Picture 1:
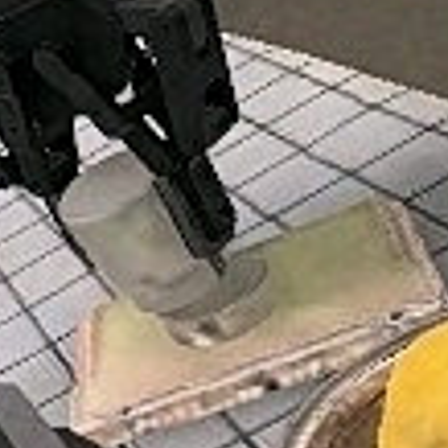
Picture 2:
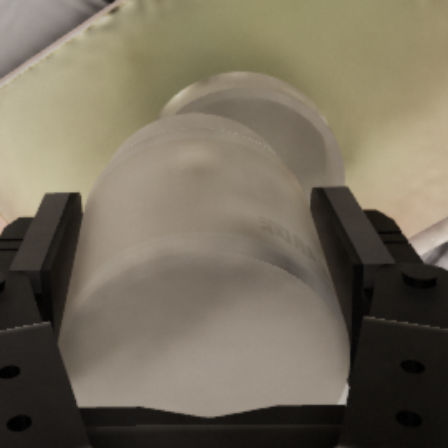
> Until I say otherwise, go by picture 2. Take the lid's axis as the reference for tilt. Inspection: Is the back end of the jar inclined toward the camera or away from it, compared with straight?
The back end is inclined 5° away from the camera.
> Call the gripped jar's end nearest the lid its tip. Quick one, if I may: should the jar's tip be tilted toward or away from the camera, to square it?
Away
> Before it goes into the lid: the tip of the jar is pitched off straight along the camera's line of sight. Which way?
Toward the lens
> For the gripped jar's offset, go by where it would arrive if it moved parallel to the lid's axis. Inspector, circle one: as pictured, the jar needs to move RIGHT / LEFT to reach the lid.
Right
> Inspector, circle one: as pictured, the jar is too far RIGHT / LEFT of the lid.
Left
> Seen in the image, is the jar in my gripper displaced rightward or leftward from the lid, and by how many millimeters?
Leftward, 11.3 mm
